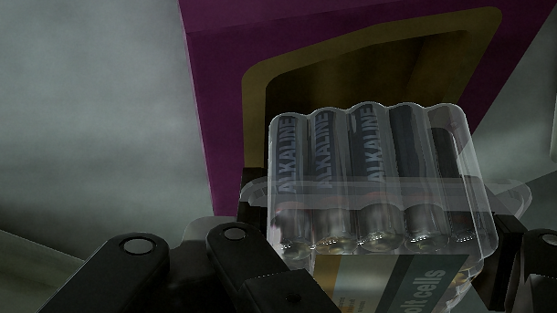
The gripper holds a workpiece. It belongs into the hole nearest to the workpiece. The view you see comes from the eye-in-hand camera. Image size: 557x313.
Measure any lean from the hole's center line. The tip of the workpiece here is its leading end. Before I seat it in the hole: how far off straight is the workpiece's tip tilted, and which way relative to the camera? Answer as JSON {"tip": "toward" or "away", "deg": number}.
{"tip": "away", "deg": 11}

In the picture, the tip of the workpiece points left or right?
right

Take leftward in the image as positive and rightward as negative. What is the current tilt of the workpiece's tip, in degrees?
-12°

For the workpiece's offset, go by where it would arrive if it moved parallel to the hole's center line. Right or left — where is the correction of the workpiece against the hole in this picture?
Right

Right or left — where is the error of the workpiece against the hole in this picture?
Left

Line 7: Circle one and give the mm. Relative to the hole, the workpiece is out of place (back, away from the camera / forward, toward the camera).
Back, away from the camera, 7 mm

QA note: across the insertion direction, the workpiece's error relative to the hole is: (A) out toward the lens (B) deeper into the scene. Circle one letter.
B
